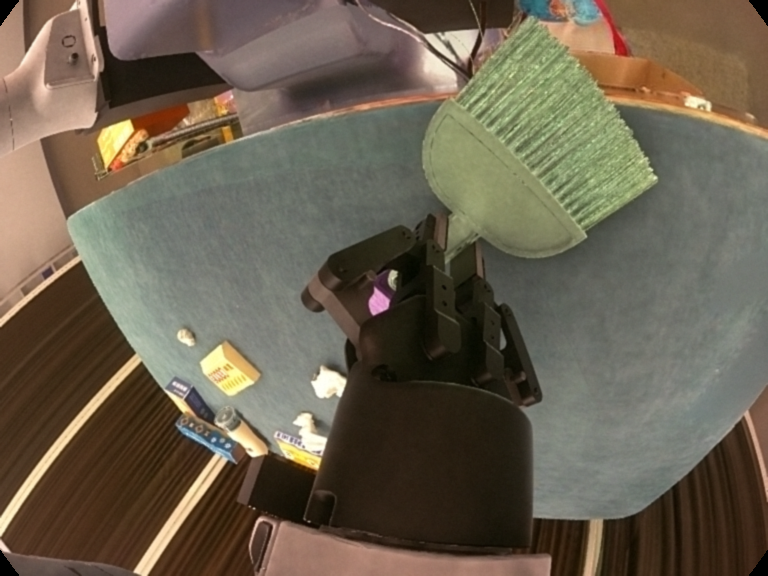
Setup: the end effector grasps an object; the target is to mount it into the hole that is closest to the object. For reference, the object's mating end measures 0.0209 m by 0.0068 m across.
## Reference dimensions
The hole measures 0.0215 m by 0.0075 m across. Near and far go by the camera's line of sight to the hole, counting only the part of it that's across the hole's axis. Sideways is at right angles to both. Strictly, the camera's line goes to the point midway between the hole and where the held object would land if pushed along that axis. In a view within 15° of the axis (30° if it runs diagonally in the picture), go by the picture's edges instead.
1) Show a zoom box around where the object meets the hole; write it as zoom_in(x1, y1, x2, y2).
zoom_in(330, 240, 430, 340)
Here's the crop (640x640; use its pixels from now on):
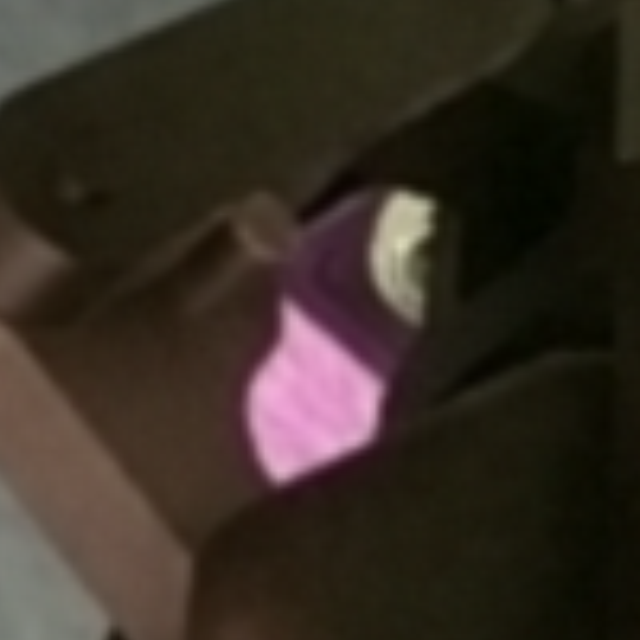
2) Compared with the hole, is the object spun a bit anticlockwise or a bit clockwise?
anticlockwise
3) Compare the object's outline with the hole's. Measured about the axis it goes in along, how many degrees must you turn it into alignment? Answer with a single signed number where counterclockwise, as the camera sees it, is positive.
-12 degrees
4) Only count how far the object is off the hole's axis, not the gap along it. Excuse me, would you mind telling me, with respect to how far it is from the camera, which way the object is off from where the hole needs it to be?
Too far from the camera
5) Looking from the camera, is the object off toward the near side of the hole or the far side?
Far side
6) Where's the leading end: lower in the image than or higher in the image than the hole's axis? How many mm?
0.4 mm higher
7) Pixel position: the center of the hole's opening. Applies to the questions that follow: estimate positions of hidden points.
(387, 324)
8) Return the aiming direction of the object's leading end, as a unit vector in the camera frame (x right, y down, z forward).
[-0.57, 0.50, 0.65]
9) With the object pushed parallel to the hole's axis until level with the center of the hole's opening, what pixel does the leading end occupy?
(406, 303)
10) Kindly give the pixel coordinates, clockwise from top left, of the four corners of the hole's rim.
(329, 245), (465, 365), (446, 403), (306, 280)
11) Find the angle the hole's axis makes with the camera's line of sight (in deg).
51
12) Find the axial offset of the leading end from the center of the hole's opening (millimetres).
0.8
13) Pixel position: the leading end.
(410, 300)
